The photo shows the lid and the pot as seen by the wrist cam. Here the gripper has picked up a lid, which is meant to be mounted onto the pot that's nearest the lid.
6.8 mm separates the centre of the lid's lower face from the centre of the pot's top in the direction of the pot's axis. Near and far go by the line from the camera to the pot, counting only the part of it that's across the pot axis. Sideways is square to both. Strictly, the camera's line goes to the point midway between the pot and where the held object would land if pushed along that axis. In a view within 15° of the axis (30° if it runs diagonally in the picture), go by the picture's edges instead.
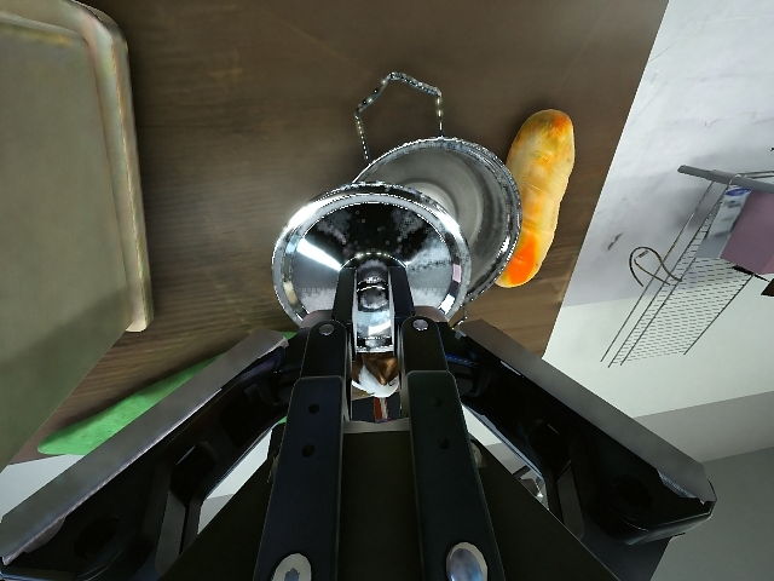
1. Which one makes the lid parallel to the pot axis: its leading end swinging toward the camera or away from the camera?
toward
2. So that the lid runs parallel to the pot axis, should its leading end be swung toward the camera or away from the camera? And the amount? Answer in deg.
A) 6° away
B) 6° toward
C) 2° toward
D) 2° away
C
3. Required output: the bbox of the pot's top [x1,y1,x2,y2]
[331, 135, 522, 320]
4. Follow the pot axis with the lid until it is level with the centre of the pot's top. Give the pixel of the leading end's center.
[371, 273]
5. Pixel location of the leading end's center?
[373, 280]
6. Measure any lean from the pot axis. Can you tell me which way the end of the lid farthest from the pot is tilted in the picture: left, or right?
Left
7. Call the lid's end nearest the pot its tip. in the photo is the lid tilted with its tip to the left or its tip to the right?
right
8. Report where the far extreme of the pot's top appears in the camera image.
[449, 313]
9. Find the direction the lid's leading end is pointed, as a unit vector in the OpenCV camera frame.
[-0.06, -0.57, 0.82]
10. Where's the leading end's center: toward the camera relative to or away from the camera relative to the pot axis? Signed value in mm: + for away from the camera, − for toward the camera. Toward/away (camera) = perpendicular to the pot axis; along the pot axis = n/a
+2.8
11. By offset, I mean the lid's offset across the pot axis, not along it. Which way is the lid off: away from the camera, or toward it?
away
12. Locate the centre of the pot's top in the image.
[428, 246]
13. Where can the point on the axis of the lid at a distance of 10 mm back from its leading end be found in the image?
[373, 292]
